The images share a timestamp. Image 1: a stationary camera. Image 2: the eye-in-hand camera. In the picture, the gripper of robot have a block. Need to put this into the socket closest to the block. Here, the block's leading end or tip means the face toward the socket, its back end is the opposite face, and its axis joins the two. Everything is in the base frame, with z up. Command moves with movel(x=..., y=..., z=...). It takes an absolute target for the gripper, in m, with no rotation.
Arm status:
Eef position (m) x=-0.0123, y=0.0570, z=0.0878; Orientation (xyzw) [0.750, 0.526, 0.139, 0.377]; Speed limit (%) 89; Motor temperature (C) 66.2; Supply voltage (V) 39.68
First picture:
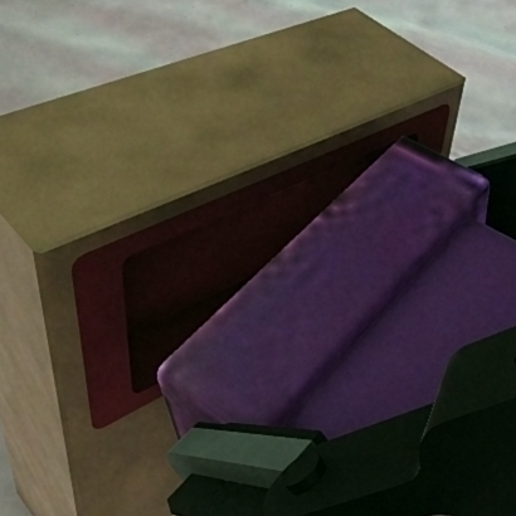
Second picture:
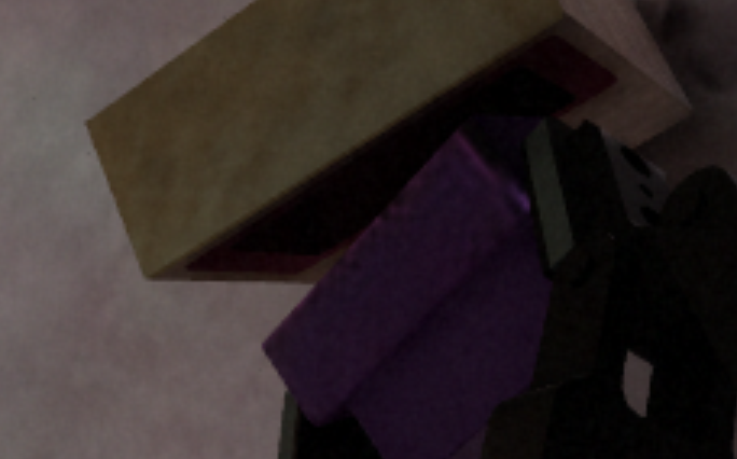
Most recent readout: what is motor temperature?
66.2 C
